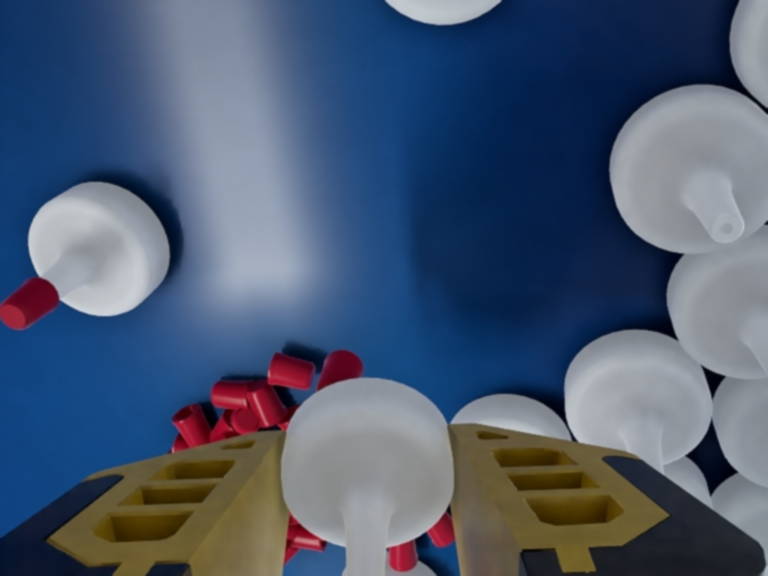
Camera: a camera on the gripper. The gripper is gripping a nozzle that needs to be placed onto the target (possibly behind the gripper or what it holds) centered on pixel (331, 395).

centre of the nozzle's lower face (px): [368, 447]
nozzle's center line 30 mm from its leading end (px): [365, 567]
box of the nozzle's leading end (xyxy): [285, 376, 451, 511]
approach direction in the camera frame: [0.19, -0.44, 0.88]
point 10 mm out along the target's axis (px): [318, 425]
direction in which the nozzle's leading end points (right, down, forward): [0.00, -0.44, 0.90]
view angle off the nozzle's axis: 38°
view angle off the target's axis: 38°
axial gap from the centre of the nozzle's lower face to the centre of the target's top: 6.1 mm
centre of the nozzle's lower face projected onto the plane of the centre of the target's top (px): [374, 428]
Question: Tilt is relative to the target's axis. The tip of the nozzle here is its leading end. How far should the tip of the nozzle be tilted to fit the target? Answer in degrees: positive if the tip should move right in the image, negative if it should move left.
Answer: +11°
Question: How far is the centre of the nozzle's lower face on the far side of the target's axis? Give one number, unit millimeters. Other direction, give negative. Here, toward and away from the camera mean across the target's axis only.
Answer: 3.8
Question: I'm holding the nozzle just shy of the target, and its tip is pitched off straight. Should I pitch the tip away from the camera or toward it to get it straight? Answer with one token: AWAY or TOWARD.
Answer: TOWARD
